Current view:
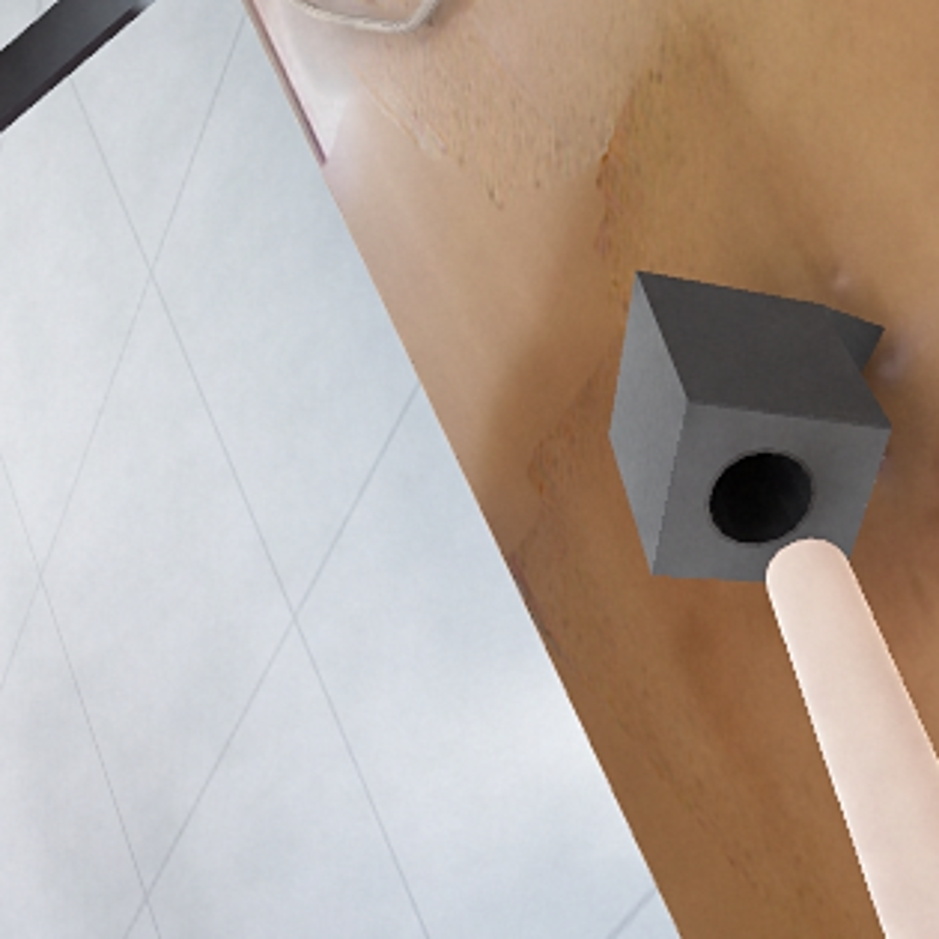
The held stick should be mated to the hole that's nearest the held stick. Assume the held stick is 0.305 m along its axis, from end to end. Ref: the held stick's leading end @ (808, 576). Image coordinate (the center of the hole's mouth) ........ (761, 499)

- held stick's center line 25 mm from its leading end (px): (854, 681)
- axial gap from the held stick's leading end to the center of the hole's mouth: 15.6 mm
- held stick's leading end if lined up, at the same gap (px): (790, 568)
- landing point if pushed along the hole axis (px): (777, 507)
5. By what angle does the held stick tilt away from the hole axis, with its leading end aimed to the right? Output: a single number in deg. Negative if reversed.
0
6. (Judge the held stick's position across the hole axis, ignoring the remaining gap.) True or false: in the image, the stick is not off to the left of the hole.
True
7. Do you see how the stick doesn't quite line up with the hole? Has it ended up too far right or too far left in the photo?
It's ended up too far right.
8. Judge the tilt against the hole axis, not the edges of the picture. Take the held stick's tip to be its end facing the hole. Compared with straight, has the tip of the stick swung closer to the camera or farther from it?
farther
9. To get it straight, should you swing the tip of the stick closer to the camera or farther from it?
closer
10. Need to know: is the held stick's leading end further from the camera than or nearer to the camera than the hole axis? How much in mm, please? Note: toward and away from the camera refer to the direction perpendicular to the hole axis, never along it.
further, 2.2 mm
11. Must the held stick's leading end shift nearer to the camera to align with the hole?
yes
